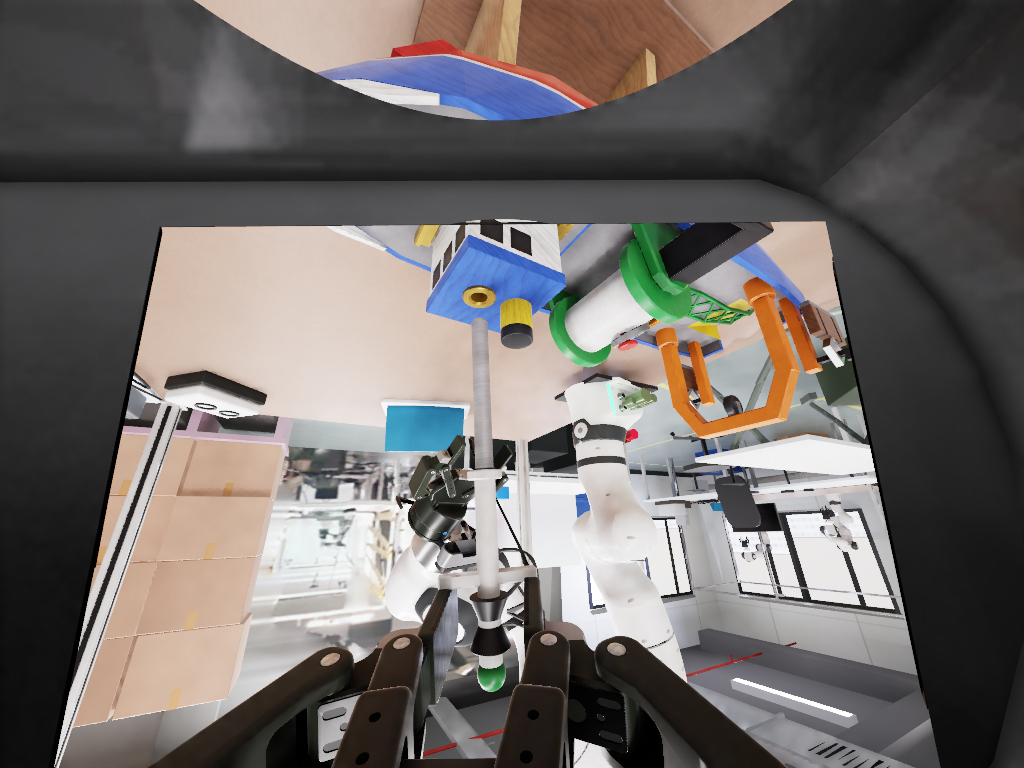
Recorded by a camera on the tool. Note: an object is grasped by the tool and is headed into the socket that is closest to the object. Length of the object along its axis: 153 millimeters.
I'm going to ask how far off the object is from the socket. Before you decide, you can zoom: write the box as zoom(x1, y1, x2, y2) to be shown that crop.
zoom(430, 250, 530, 350)
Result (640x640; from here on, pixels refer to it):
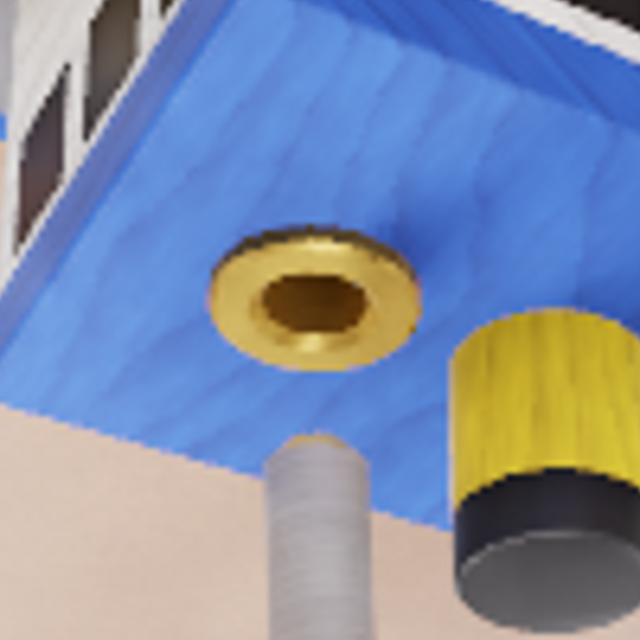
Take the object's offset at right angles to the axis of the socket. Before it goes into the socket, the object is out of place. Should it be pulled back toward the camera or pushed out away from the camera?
Pushed out
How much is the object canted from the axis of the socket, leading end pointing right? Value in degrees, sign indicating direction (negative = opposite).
-2
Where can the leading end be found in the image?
(315, 445)
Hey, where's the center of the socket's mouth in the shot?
(314, 313)
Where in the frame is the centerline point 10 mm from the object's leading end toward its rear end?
(319, 566)
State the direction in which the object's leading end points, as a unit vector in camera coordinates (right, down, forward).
[-0.06, -0.96, 0.26]
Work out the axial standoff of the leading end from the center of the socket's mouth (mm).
13.3 mm
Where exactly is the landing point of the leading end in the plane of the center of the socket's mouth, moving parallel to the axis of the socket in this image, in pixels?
(316, 301)
